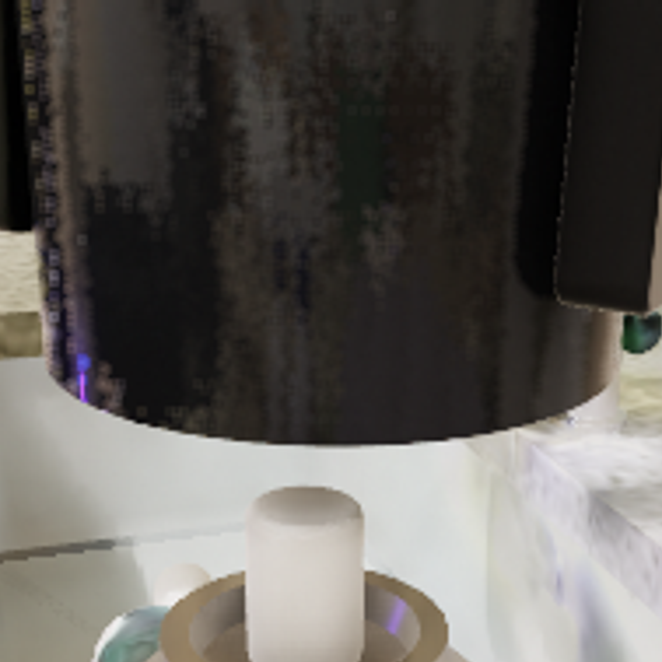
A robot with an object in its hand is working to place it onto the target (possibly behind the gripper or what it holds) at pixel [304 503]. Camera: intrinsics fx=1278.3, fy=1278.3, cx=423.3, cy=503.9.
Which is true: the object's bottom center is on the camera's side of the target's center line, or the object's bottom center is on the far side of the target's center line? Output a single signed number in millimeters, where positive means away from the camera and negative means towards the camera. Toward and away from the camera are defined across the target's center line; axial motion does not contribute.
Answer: -2.8
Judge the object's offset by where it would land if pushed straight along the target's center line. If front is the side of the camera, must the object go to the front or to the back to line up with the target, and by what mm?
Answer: To the back, 2.8 mm.
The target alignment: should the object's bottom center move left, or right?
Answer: left
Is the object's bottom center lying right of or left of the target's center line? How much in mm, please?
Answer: right, 3.1 mm
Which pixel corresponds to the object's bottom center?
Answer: (336, 347)
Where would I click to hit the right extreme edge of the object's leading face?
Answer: (612, 348)
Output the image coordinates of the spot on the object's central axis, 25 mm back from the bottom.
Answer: (336, 63)
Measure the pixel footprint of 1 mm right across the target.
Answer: 10.1
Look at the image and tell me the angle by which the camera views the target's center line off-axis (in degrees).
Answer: 66.4 deg
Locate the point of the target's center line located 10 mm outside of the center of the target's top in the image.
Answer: (303, 409)
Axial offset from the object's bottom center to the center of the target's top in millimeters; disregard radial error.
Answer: 17.1 mm
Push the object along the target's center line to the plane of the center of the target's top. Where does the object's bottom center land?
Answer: (335, 515)
